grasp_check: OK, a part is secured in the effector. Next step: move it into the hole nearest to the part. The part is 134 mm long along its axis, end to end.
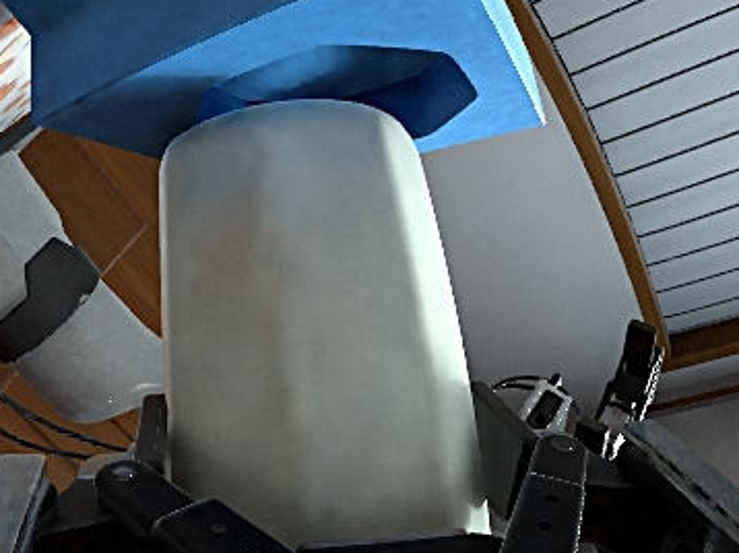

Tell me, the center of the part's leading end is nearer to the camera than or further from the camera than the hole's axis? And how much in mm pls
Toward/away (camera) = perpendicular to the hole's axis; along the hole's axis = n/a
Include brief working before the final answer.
Leading end at [283, 145], hole at [335, 113]
Gap along the axis ≈ 2.6 mm
Pushed straight in, it lands at [281, 136]
Its miss has a component of 16.5 px further from the camera
Scale that way ≈ 1.4 px/mm
Offset = 16.5 / 1.4 = 11.8 mm
So: further, 11.8 mm
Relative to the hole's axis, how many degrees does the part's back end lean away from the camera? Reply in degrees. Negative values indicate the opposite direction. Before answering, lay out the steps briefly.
If it were straight, the part would be seen about 70° from end-on
It's seen about 70° from end-on
Its back end leans 70 - 70 = 0°
So: 0
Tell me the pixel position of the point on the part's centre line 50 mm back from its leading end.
[306, 332]
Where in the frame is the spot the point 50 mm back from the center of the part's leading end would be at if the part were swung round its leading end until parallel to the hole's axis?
[305, 332]
